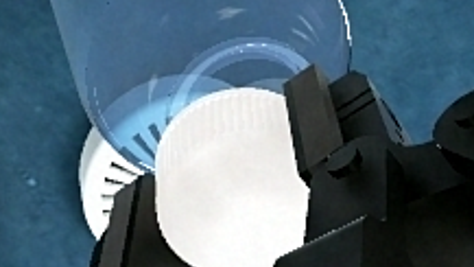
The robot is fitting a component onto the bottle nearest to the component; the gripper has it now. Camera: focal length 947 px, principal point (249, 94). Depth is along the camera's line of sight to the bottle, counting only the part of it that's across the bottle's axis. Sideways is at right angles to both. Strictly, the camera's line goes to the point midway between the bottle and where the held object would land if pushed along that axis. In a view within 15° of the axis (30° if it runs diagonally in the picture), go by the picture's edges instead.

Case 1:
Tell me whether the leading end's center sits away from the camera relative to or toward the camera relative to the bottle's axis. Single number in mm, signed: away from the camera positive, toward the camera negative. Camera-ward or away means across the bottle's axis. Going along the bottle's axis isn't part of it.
0.1
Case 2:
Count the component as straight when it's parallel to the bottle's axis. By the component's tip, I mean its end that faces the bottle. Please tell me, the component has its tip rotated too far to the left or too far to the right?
Too far to the right.
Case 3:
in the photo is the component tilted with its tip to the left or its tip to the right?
right
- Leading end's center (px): (242, 164)
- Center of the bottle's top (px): (248, 117)
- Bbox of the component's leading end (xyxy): [155, 87, 328, 234]
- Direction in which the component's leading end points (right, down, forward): [-0.06, -0.47, 0.88]
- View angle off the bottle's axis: 33 degrees
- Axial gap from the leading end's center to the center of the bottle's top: 12.6 mm
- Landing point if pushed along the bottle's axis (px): (224, 132)
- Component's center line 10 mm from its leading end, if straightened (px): (258, 193)
